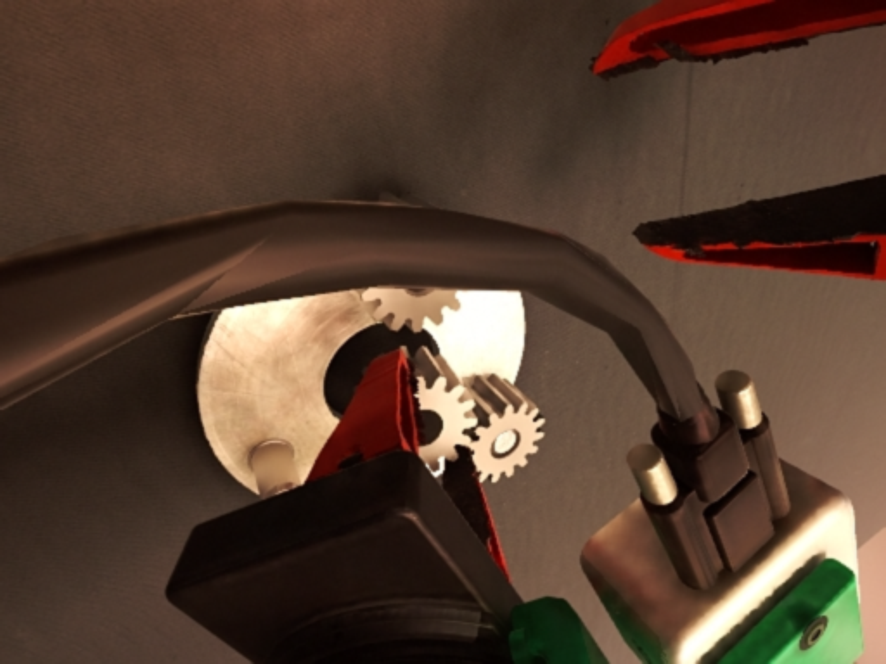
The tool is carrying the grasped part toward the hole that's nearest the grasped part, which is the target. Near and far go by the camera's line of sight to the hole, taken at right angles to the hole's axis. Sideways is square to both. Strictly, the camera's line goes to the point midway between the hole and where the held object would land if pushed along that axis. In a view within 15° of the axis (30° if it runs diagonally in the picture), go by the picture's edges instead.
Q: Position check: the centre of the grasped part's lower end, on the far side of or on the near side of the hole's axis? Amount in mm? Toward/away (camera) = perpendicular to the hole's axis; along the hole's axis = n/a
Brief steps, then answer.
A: Leading end at (405, 393), hole at (385, 377)
Gap along the axis ≈ 9.5 mm
Pushed straight in, it lands at (396, 381)
Its miss has a component of 9.9 px to the far side
Scale that way ≈ 1.9 px/mm
Offset = 9.9 / 1.9 = 5.2 mm
Final answer: far side, 5.2 mm

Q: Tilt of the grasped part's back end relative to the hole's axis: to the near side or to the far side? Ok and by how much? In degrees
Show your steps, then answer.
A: Leading end at (405, 393)
10 mm back along its center line: (411, 406)
If it were straight, that would be at (416, 407)
The difference has a component of 3.1 px to the near side
At about 1.93 px/mm, that's 3.1 / 1.93 = 1.6 mm
Its back end leans asin(1.6 / 10) = 9° that way, so its leading end points to the far side
Final answer: near side, 9°

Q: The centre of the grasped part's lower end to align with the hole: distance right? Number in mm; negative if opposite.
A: -2.6

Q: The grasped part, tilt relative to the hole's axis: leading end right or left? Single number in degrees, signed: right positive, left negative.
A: 6
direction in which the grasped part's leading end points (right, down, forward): [-0.29, -0.37, 0.88]
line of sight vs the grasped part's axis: 32°
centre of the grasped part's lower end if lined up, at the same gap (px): (394, 389)
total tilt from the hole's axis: 11°
